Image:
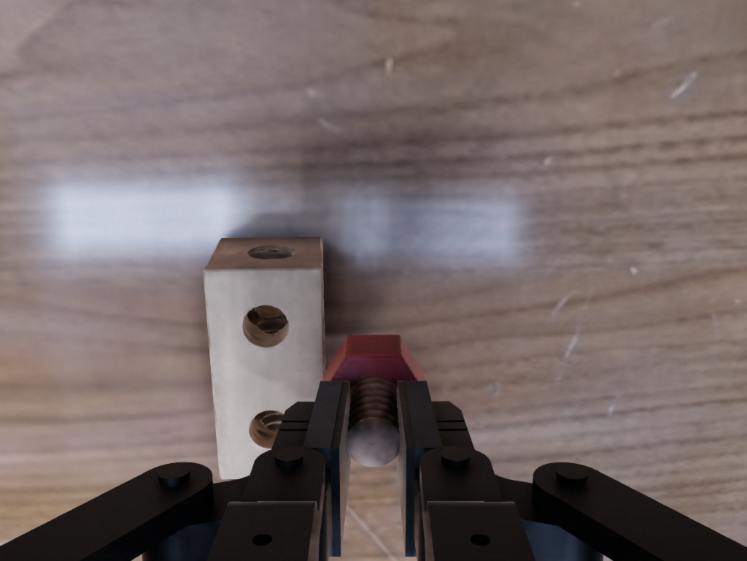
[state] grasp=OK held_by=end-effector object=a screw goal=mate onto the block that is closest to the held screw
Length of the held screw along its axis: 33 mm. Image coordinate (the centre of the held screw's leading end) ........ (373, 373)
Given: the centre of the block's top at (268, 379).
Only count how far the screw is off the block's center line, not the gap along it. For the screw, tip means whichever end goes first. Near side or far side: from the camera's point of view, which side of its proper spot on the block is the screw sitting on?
Near side

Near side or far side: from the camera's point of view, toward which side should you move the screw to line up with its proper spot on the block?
Far side

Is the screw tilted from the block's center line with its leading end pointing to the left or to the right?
Right

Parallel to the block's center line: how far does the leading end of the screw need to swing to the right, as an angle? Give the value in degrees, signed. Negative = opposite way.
-4.2

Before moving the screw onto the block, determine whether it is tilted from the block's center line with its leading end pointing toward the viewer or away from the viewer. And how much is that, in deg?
1.8 degrees toward

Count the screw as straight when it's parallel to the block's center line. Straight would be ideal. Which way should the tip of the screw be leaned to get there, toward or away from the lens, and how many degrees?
Away from the lens, 1.8°

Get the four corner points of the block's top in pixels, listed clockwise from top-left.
(201, 269), (323, 267), (327, 477), (218, 481)

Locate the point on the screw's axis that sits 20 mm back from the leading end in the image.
(373, 414)

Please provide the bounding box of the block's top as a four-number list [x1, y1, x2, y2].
[201, 267, 327, 481]

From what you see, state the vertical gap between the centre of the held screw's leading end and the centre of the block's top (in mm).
2.2

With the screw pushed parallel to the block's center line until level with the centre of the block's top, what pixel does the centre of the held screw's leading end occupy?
(373, 369)
